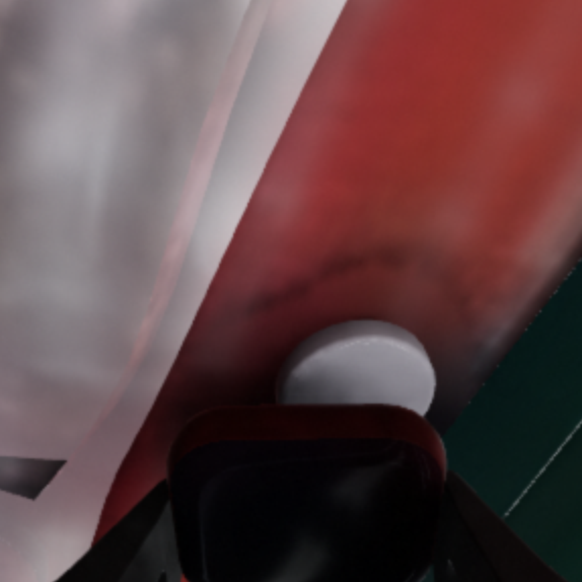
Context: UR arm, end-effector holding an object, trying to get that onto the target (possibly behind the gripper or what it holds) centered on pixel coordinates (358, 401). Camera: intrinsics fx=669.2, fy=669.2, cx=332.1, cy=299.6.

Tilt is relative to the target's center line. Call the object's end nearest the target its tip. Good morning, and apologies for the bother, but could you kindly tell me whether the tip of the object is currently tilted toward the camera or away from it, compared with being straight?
Away
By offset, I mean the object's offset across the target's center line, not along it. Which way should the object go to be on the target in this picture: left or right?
right
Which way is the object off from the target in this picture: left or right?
left
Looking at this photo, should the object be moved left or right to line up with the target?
It should be moved right.
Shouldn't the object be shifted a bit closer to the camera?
Yes
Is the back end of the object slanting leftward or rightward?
It slants leftward.
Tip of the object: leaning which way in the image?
Right
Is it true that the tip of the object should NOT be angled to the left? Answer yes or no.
no
